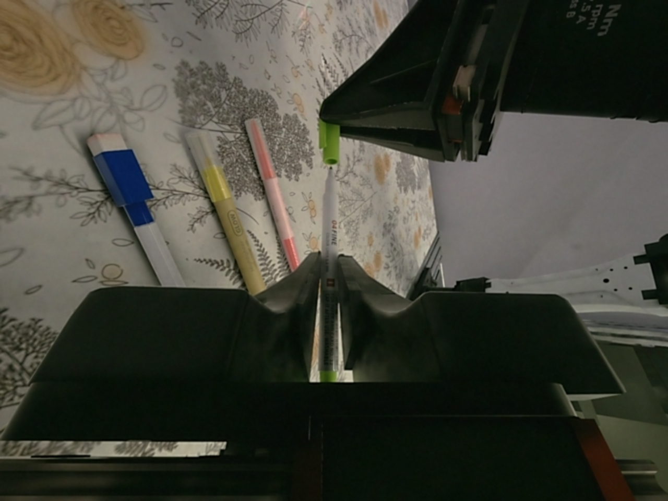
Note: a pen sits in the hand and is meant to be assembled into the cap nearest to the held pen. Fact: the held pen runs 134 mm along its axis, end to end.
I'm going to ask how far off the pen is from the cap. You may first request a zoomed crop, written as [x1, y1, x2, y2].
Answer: [280, 120, 380, 220]
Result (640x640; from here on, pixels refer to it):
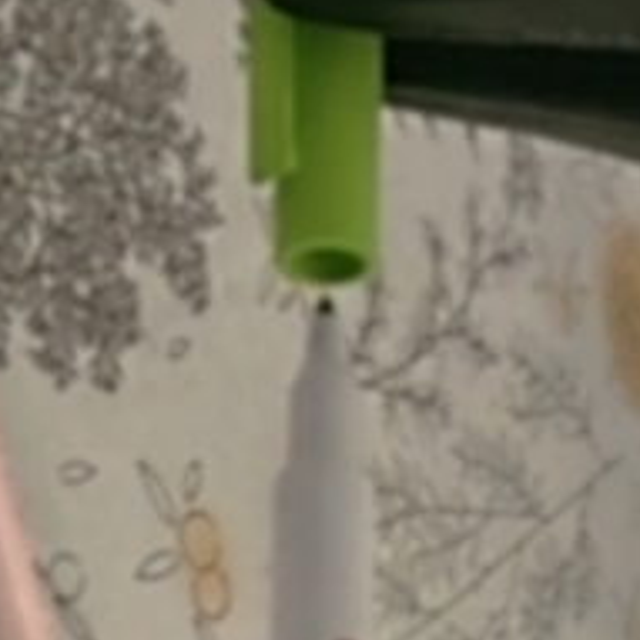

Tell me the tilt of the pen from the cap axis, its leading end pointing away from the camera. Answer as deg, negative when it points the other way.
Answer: +16
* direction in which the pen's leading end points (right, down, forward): [0.01, -0.93, 0.37]
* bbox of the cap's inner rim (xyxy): [287, 247, 365, 281]
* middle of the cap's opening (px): (326, 264)
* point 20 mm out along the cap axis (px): (324, 446)
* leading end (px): (325, 296)
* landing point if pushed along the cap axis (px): (326, 257)
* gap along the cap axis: 4.3 mm

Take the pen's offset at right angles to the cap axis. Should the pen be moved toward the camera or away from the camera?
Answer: away from the camera

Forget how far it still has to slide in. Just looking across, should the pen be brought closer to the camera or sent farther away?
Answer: farther away
